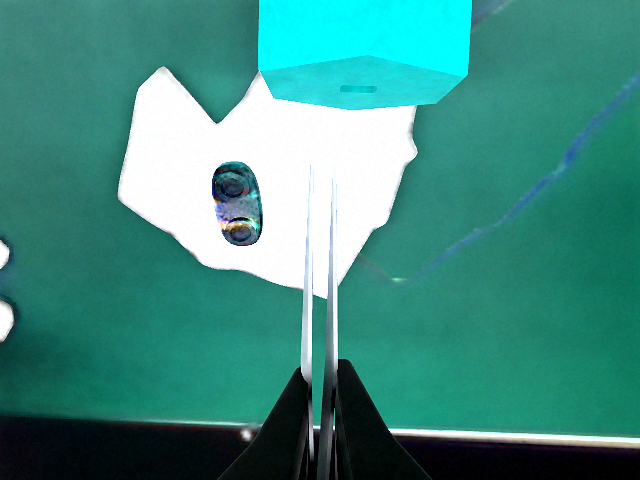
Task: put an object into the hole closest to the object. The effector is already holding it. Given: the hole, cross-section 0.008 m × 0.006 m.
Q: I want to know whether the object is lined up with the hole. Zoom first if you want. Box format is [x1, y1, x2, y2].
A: [170, 20, 430, 280]
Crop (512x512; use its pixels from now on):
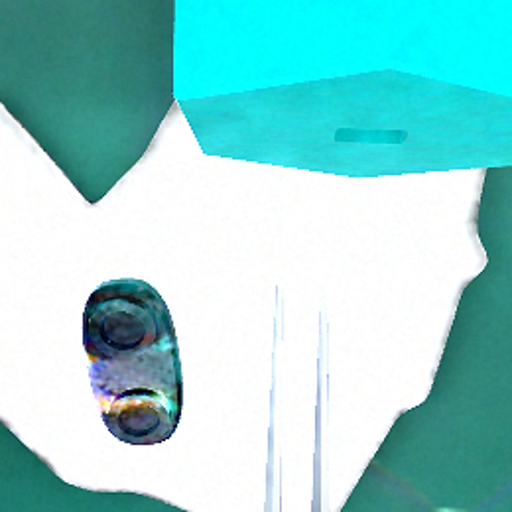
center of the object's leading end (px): (301, 285)
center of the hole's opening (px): (370, 136)
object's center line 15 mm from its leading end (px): (298, 417)
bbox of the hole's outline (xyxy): [333, 128, 409, 144]
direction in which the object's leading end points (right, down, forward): [0.02, -1.00, -0.07]
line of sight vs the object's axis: 85°
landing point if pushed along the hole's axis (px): (306, 135)
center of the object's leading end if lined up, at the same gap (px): (364, 287)
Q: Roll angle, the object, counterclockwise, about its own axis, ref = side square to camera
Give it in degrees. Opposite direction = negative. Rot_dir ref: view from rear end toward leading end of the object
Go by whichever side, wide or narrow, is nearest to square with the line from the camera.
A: -13
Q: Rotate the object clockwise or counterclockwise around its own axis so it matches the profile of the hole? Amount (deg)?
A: 14° counterclockwise
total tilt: 1°
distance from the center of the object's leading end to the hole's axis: 7 mm
